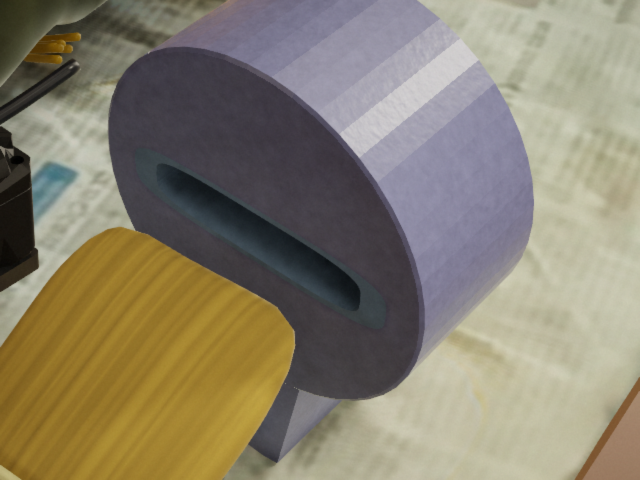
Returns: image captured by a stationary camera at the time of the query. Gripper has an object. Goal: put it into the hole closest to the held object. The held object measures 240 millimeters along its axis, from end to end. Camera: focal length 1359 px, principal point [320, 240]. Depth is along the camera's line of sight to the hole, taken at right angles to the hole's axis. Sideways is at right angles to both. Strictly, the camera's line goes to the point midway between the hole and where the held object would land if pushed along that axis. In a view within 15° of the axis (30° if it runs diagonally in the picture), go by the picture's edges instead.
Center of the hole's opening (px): [254, 235]
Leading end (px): [211, 269]
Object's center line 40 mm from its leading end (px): [99, 417]
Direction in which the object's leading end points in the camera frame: [0.56, -0.77, 0.29]
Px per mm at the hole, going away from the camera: 2.4
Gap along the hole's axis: 14 mm
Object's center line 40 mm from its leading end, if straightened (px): [78, 377]
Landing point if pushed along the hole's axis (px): [253, 235]

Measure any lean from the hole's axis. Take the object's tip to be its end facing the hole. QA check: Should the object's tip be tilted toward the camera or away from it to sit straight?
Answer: The tip should be tilted 16.5° away from the camera.

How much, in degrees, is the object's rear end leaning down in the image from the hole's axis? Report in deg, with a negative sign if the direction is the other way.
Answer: 13.5

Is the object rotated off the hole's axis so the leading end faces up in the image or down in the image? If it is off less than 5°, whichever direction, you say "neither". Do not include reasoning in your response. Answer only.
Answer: Up
